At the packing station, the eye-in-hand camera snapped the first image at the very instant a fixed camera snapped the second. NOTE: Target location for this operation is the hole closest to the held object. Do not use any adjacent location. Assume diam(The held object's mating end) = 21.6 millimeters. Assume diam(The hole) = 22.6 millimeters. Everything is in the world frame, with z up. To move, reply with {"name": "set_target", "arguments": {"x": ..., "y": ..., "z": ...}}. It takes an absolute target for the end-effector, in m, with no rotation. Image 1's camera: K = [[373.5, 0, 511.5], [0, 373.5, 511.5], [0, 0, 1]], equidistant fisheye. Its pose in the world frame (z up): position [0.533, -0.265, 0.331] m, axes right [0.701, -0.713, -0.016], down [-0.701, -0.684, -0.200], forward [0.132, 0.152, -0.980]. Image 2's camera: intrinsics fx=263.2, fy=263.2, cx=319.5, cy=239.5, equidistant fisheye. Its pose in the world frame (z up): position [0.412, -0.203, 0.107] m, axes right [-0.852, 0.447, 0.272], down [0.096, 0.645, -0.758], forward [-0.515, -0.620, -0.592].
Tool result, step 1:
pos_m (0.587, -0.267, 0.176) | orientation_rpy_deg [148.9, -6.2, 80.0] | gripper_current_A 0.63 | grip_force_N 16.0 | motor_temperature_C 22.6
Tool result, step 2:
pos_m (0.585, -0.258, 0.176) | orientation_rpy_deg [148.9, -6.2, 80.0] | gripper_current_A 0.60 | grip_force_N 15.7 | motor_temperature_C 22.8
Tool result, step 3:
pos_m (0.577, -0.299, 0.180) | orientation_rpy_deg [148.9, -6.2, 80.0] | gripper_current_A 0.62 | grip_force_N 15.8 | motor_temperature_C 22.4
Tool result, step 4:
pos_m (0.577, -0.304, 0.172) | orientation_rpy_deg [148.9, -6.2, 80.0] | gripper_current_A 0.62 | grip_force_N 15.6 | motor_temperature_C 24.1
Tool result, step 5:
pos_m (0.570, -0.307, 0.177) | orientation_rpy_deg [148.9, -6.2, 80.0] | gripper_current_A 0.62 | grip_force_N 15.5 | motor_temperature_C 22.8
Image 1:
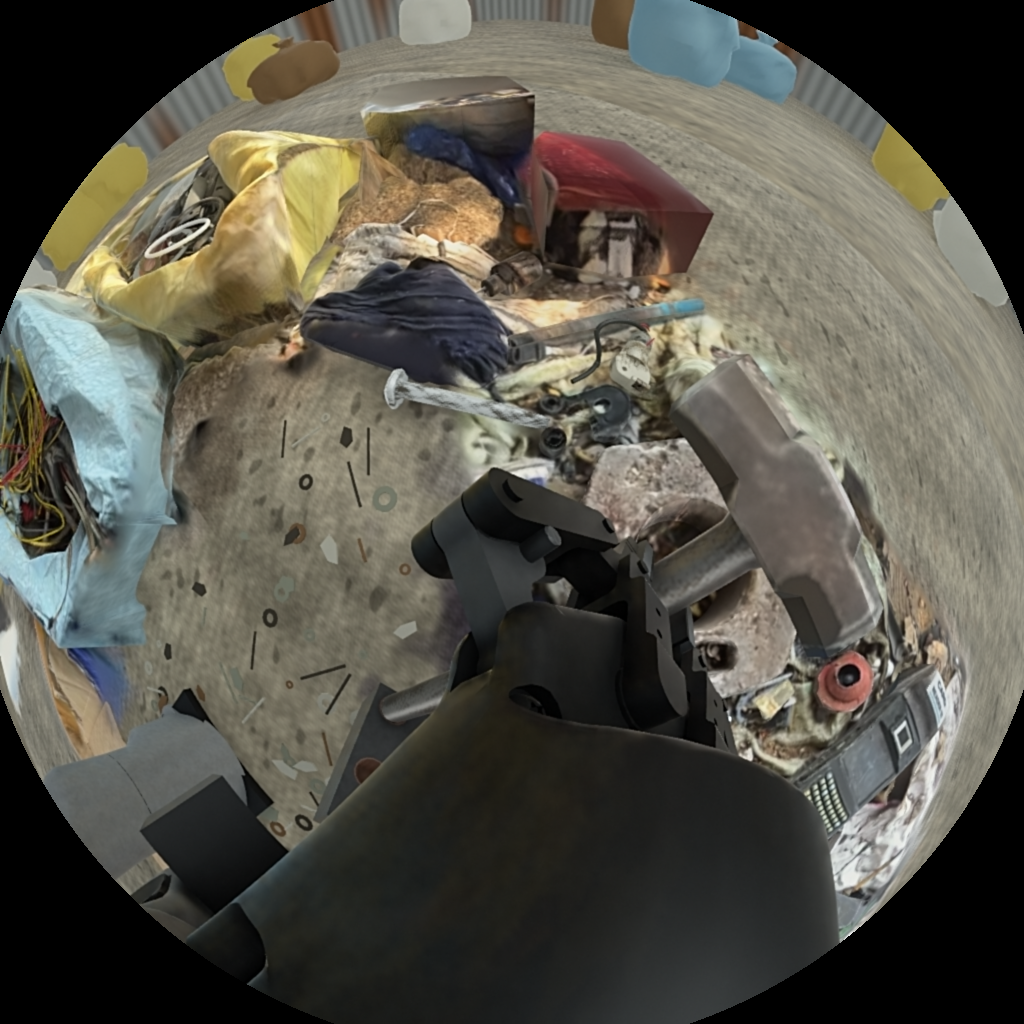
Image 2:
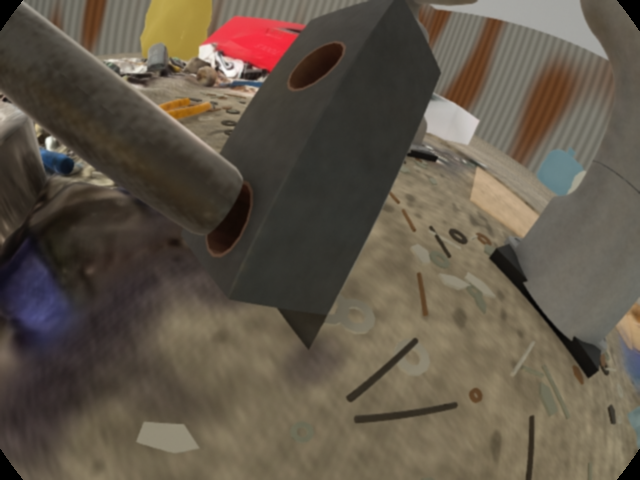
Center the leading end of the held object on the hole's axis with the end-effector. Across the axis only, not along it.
{"name": "set_target", "arguments": {"x": 0.572, "y": -0.308, "z": 0.174}}
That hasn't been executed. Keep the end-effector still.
{"name": "set_target", "arguments": {"x": 0.570, "y": -0.307, "z": 0.177}}
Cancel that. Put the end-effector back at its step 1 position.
{"name": "set_target", "arguments": {"x": 0.587, "y": -0.267, "z": 0.176}}
